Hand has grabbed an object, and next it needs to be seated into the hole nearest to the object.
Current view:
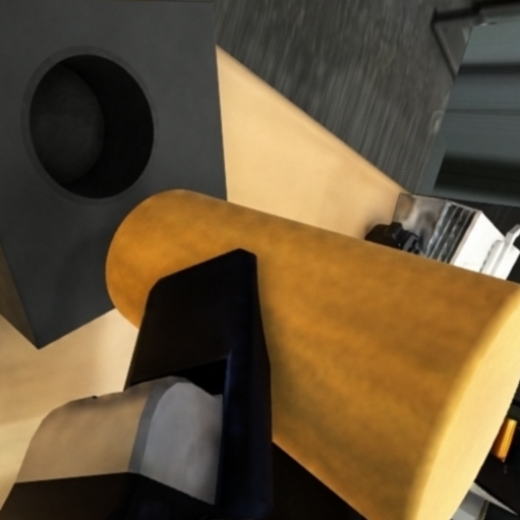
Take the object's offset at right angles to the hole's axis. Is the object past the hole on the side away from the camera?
Yes
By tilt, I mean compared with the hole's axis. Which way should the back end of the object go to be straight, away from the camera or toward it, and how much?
Away from the camera, 6 degrees.
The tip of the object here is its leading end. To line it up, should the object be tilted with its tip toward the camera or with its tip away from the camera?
Tilt it 6° with its tip toward the camera.
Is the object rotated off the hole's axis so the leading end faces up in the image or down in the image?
up
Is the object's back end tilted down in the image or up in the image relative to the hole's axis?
down
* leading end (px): (171, 260)
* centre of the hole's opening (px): (99, 130)
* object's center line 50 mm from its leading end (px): (329, 344)
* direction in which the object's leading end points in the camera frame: [-0.65, -0.29, 0.71]
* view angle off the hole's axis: 31°
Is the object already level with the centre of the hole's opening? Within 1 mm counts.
no
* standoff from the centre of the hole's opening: 30 mm
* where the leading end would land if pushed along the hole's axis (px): (108, 234)
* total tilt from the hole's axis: 7°
